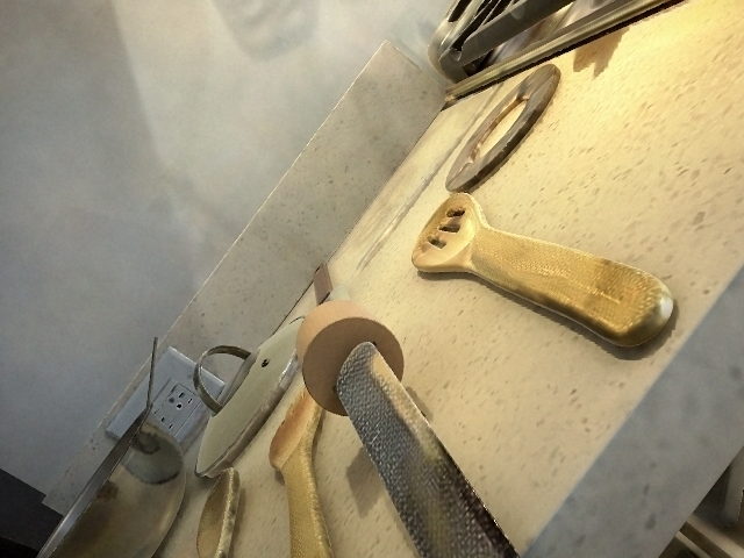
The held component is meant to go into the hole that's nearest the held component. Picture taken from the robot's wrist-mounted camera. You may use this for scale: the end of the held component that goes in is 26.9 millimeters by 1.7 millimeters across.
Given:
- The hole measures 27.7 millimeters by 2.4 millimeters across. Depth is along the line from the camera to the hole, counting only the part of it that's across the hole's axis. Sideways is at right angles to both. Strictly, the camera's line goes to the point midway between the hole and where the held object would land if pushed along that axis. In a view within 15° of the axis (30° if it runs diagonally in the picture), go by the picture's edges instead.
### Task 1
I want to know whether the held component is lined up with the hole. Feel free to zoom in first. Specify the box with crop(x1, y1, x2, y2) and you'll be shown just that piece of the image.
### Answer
crop(210, 220, 470, 480)
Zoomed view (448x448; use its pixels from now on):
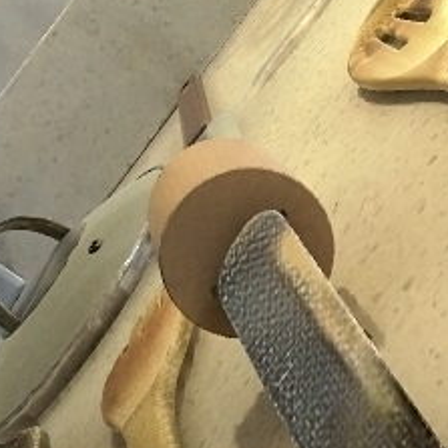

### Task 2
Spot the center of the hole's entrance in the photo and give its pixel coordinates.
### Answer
(248, 253)

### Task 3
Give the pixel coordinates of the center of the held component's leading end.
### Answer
(237, 238)

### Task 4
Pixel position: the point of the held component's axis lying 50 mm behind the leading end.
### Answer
(313, 359)

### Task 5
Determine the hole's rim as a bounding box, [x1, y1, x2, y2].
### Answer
[209, 209, 285, 297]

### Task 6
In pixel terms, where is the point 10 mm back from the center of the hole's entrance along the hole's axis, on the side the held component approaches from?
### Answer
(254, 264)

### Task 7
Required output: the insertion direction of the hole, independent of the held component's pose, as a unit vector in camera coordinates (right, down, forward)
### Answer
[-0.17, -0.12, 0.98]

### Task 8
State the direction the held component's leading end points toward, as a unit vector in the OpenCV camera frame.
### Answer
[-0.34, -0.39, 0.85]

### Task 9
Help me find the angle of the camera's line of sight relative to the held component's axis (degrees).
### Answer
36 degrees

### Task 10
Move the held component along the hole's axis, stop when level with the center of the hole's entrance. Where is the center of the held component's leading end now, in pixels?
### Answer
(235, 235)

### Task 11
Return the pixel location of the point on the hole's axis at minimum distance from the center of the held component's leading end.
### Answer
(250, 257)

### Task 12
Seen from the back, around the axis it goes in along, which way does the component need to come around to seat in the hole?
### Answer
Clockwise

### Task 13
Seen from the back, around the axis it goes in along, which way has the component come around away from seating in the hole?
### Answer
Counterclockwise

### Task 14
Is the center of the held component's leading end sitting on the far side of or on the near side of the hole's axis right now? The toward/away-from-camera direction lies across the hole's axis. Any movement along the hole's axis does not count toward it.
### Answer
near side

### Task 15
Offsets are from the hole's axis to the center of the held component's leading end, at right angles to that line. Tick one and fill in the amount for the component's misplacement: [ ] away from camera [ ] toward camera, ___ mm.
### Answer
Toward camera, 5.7 mm

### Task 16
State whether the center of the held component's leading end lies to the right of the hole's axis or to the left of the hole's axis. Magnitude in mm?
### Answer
left, 0.4 mm

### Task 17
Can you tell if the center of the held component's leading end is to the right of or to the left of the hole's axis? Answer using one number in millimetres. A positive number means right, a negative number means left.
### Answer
-0.4

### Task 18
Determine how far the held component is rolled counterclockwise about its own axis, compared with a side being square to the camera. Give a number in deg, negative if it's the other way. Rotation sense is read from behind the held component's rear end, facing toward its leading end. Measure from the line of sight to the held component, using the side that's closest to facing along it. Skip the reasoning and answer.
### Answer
+29

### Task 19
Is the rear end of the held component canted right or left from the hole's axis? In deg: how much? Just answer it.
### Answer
right, 1 degree

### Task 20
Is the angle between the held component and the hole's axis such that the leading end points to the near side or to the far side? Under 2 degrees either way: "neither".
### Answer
near side

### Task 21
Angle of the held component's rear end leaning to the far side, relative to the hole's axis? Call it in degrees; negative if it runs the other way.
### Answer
+20
